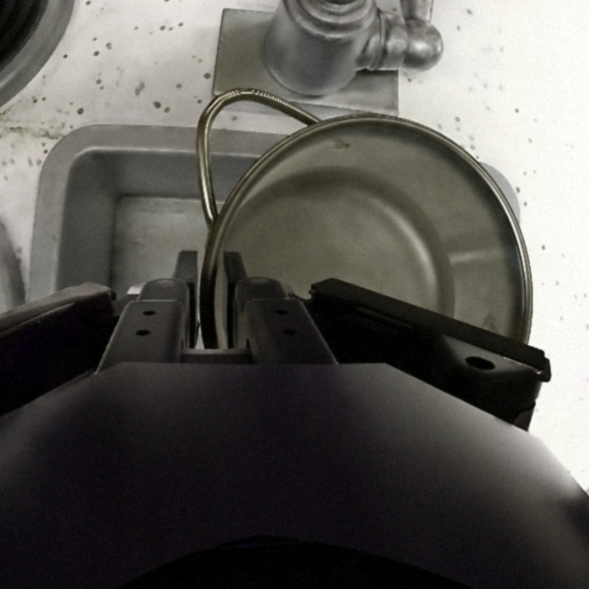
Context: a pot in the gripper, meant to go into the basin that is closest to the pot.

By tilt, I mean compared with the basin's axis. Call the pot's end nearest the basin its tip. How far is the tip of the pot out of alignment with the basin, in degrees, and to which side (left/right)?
10 degrees, left
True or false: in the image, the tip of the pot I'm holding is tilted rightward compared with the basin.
False
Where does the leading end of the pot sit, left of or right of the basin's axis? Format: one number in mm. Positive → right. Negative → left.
+18
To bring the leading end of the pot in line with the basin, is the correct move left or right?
left
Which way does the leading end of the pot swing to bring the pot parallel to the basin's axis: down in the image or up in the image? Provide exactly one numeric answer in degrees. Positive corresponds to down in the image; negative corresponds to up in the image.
-1
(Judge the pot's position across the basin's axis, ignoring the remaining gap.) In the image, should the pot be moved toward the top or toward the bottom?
Bottom
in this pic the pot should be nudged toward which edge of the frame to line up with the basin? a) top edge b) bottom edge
b
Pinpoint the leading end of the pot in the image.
(329, 301)
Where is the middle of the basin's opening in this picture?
(287, 325)
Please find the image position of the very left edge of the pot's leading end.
(214, 301)
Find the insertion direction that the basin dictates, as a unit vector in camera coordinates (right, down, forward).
[-0.15, 0.00, 0.99]
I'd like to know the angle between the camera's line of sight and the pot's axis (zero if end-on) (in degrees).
22°
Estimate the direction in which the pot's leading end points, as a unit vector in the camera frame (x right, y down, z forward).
[-0.32, 0.01, 0.95]
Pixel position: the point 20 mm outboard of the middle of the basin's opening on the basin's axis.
(293, 328)
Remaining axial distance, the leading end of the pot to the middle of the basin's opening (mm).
Unclear from nearly end-on: probably 0 to 16 mm. A side view would settle it.
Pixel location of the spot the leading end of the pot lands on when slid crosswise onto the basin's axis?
(290, 327)
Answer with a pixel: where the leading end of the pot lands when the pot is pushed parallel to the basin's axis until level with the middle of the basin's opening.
(325, 301)
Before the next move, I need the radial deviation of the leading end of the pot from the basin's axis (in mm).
21 mm
